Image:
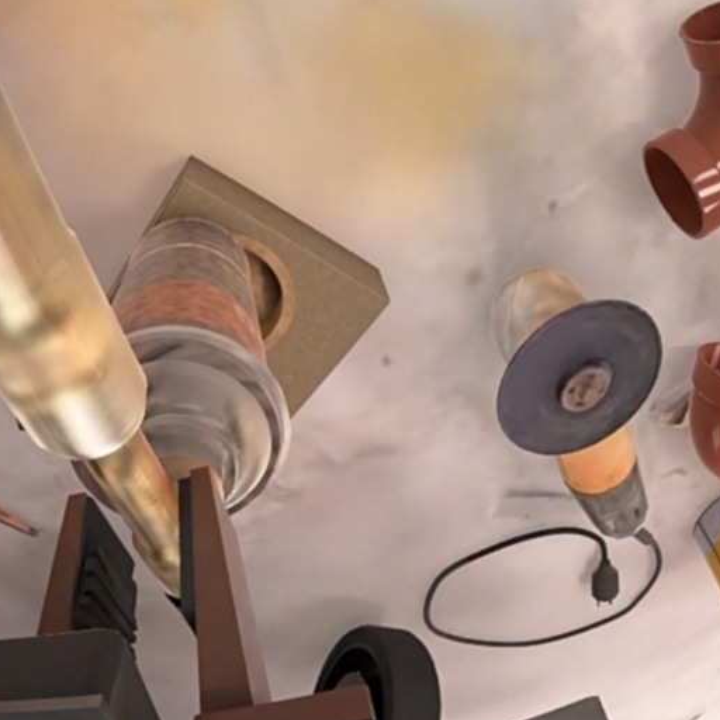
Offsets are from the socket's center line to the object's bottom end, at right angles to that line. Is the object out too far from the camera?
No
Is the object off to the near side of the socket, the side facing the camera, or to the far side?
near
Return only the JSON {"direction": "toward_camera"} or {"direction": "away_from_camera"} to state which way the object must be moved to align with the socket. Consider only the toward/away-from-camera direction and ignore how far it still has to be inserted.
{"direction": "away_from_camera"}
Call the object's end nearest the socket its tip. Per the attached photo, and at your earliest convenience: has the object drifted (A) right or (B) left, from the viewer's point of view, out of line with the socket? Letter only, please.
B
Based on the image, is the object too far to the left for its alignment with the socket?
Yes
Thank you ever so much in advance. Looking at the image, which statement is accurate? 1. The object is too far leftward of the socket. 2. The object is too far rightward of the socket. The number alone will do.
1
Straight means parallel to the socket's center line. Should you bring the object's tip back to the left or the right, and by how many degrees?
The right, 2°
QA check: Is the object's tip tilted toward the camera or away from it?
The tip is tilted 10° away from the camera.
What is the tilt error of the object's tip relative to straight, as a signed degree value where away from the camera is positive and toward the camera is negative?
+10°
